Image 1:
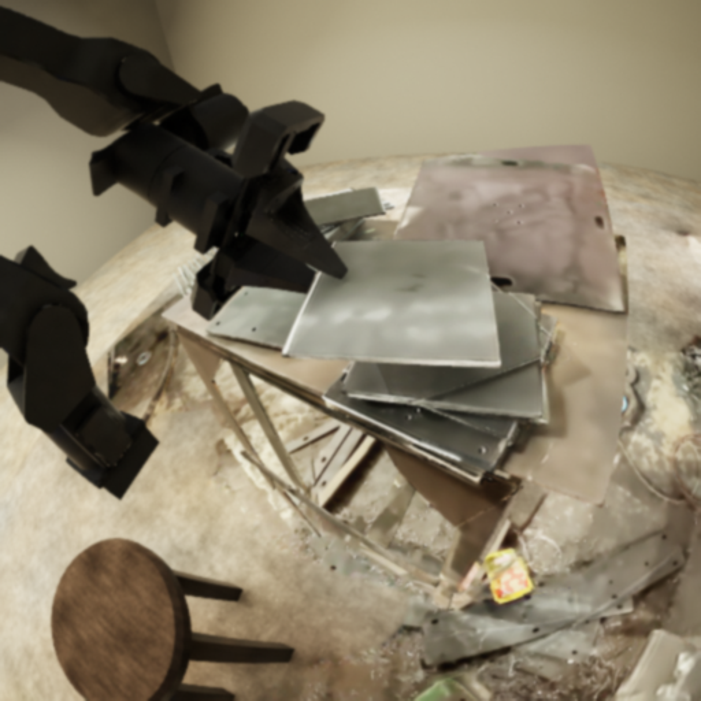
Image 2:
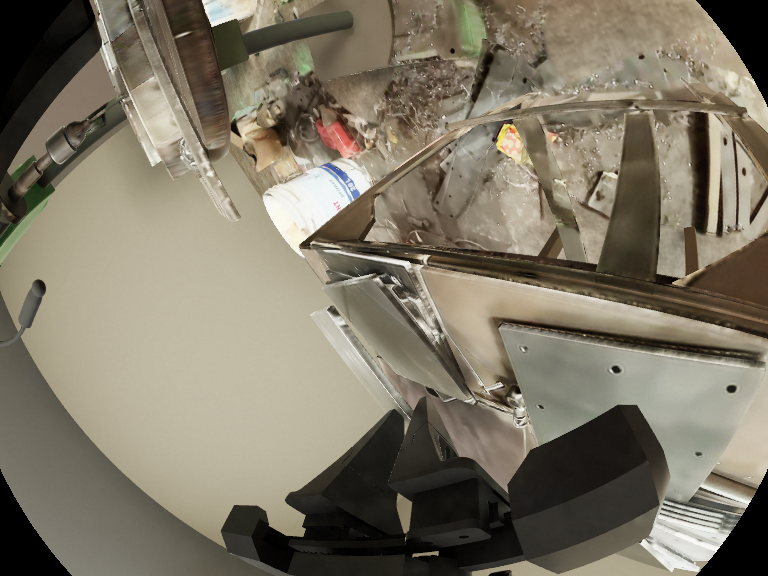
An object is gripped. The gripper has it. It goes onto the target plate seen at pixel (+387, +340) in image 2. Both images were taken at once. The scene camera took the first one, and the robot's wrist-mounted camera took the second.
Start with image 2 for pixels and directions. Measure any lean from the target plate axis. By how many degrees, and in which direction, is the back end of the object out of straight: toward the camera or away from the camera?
1.9°, away from the camera

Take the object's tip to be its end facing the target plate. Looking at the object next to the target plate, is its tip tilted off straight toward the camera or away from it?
Its tip is tilted off toward the camera.

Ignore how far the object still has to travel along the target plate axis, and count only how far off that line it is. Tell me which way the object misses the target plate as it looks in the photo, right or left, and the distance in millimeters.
Right, 14.2 millimeters

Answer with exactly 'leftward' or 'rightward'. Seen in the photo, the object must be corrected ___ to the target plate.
leftward

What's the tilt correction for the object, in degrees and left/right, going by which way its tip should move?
6.8° left

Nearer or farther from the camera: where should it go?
farther

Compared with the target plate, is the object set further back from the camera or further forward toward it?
Further forward

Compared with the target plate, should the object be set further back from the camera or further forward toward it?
Further back
